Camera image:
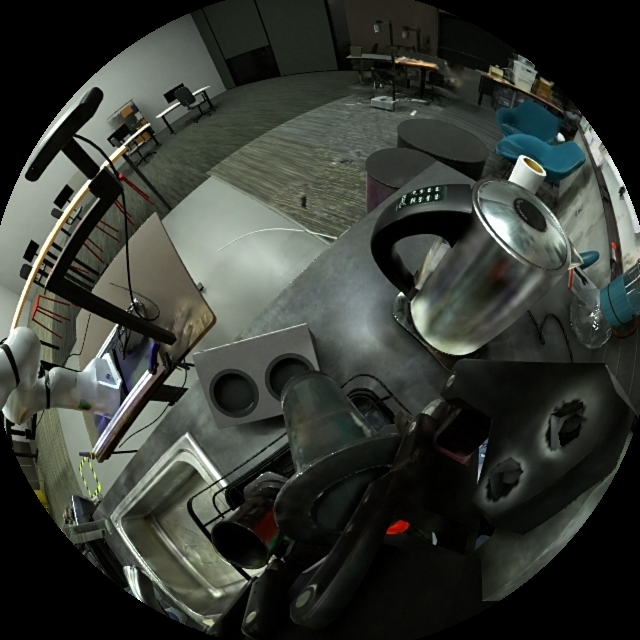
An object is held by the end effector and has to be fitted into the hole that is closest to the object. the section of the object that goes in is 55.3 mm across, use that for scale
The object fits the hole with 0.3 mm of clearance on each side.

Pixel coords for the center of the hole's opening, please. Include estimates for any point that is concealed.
(290, 379)

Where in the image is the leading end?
(310, 398)

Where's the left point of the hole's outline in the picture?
(269, 379)

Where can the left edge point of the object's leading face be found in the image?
(280, 400)

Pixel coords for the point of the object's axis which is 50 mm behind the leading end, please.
(324, 428)

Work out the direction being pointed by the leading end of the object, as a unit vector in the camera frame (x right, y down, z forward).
[-0.23, -0.12, 0.97]

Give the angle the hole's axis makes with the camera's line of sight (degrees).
15.1°

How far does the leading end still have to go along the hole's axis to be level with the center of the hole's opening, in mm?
Can't tell exactly at this size: about 72 to 103 mm. A closer look would settle it.

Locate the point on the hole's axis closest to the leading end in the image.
(296, 404)

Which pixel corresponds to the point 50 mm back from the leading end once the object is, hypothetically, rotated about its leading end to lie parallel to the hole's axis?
(320, 421)

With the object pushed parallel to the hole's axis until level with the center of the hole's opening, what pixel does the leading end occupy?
(301, 375)

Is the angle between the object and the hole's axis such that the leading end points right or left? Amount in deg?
Left, 3.4°

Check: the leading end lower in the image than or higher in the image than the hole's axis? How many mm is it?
Higher, 5 mm

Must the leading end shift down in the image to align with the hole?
Yes

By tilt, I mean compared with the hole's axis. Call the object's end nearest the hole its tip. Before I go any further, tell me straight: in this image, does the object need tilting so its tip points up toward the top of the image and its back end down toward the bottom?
No

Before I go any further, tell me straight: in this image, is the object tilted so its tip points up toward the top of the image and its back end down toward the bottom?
Yes
